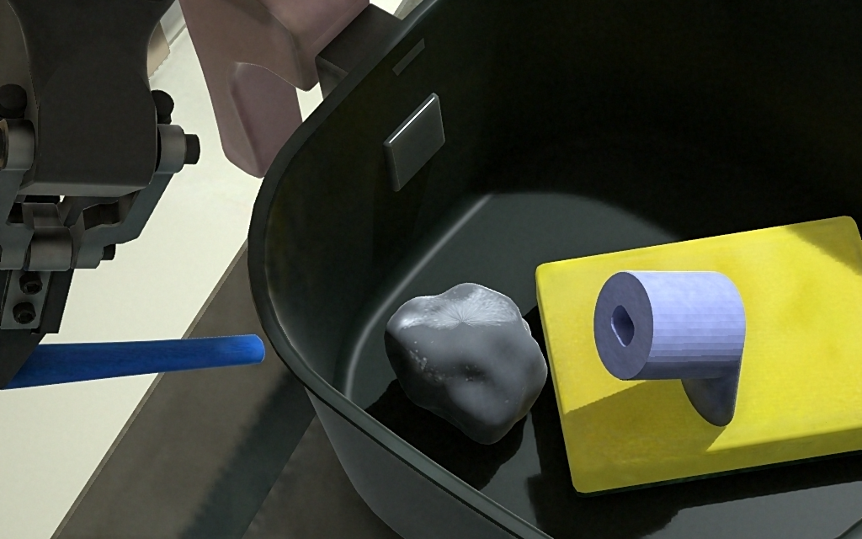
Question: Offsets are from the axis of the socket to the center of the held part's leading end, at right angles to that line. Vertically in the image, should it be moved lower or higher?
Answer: Higher
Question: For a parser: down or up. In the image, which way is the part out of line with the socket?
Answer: down
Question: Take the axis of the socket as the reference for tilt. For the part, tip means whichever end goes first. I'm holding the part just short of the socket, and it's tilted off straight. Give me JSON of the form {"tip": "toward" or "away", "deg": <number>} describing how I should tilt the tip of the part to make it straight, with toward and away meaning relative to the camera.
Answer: {"tip": "away", "deg": 4}
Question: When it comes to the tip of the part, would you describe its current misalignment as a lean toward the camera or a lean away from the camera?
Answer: Toward
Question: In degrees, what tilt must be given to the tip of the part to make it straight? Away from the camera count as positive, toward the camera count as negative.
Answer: +4°
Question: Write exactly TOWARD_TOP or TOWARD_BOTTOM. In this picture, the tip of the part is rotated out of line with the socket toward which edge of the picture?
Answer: TOWARD_TOP
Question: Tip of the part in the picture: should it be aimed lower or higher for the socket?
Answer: lower
